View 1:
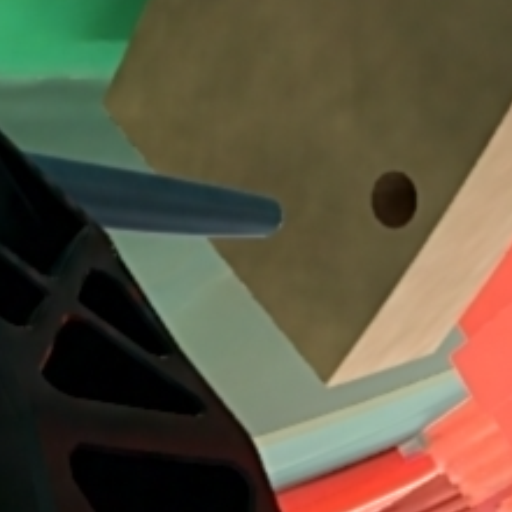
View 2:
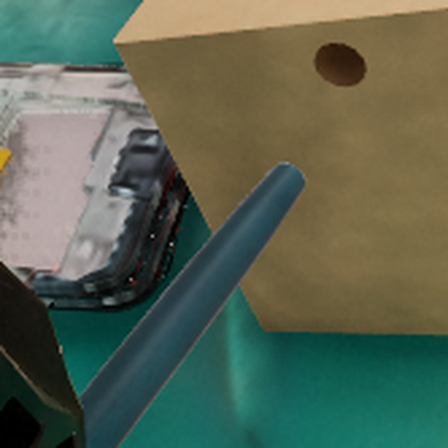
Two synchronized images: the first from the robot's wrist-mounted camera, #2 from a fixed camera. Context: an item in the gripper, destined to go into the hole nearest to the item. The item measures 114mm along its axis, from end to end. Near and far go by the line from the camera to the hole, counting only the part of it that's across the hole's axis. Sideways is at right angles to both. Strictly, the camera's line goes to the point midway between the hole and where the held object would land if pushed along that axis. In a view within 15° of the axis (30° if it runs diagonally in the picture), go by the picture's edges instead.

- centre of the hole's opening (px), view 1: x=393, y=199
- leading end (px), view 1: x=270, y=217
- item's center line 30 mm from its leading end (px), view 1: x=102, y=197
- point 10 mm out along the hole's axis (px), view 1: x=348, y=206
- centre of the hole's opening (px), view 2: x=340, y=65
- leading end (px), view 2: x=292, y=173
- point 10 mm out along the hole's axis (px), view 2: x=322, y=104
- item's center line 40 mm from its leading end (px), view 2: x=110, y=406
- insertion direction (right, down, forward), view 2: [0.24, -0.65, 0.72]
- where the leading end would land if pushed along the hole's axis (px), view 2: x=341, y=66
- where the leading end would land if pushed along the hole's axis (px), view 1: x=392, y=199

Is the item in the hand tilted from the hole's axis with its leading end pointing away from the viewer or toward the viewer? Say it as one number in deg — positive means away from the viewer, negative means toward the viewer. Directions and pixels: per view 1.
10

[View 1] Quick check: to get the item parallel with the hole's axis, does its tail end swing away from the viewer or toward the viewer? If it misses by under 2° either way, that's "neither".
away

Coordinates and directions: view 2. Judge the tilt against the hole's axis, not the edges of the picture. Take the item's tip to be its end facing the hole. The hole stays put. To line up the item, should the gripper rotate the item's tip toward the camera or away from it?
Rotate the tip 6° away from the camera.

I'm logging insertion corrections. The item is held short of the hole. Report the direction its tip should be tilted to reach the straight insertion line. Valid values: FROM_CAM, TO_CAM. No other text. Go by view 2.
FROM_CAM
